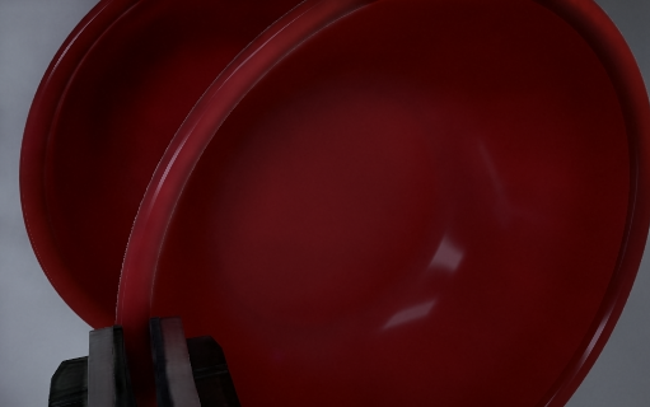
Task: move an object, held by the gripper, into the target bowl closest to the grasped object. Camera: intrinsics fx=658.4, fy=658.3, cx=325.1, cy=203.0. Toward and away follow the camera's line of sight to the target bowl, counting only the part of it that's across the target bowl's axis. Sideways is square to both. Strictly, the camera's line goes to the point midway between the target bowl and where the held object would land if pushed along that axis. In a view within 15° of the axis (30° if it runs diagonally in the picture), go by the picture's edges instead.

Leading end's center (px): (334,211)
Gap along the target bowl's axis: 30.2 mm
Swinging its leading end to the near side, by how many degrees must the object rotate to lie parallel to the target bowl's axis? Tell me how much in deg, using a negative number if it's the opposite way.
0.9
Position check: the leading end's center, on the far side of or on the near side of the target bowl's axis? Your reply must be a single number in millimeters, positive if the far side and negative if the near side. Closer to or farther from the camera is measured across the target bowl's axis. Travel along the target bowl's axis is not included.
8.8
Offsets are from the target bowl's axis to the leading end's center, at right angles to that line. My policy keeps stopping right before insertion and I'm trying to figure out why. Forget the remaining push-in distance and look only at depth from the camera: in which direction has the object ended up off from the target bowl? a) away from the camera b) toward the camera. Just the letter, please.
a
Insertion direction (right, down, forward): [-0.42, -0.40, 0.82]
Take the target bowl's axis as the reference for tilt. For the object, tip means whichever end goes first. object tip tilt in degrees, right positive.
-4.8
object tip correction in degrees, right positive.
4.8
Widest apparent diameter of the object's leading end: 279 px
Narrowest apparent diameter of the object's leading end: 226 px
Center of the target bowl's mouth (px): (268,179)
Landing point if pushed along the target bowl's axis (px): (299,177)
